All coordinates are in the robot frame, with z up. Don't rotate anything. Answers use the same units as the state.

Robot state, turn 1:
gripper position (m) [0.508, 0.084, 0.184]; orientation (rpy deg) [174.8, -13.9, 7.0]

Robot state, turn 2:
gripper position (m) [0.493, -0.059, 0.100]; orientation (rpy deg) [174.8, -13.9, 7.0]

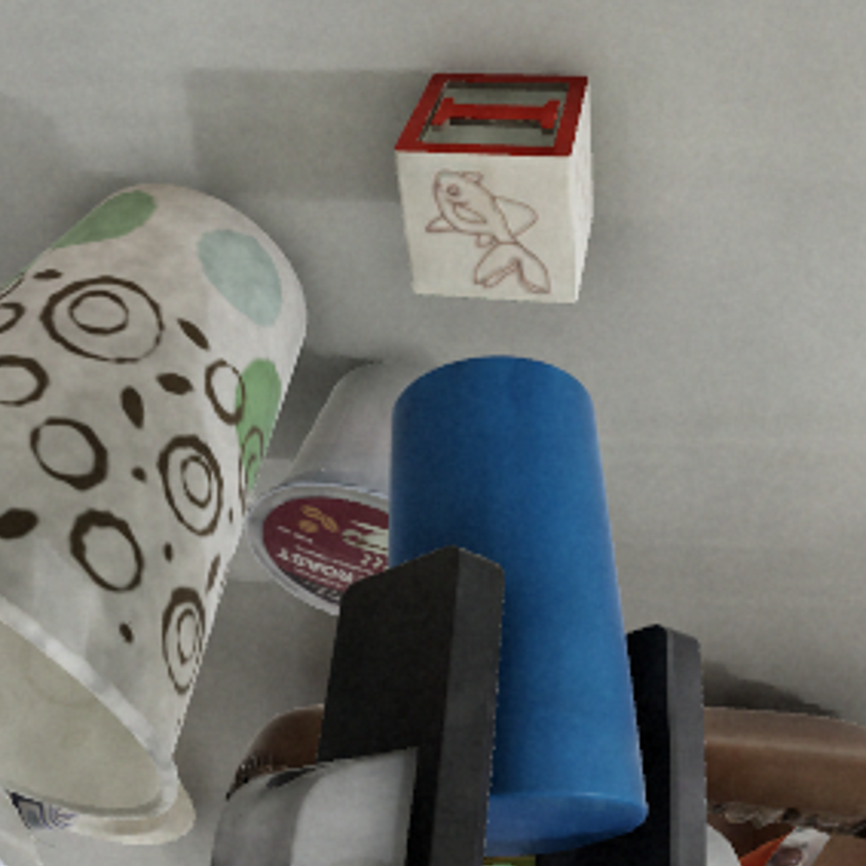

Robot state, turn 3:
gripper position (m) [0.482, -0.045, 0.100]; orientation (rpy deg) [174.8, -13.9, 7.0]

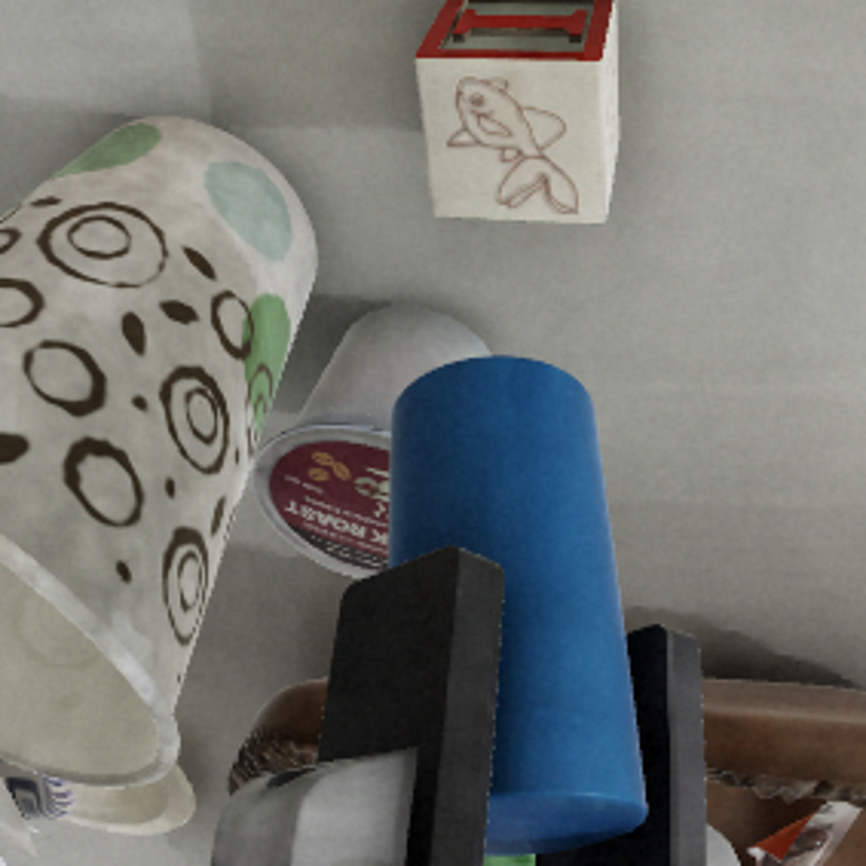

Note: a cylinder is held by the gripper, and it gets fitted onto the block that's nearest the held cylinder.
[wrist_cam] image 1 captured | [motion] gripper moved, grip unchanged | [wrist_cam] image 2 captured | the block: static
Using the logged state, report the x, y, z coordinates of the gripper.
[0.482, -0.045, 0.100]

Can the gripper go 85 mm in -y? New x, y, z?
[0.482, -0.130, 0.100]

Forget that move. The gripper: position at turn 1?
[0.508, 0.084, 0.184]
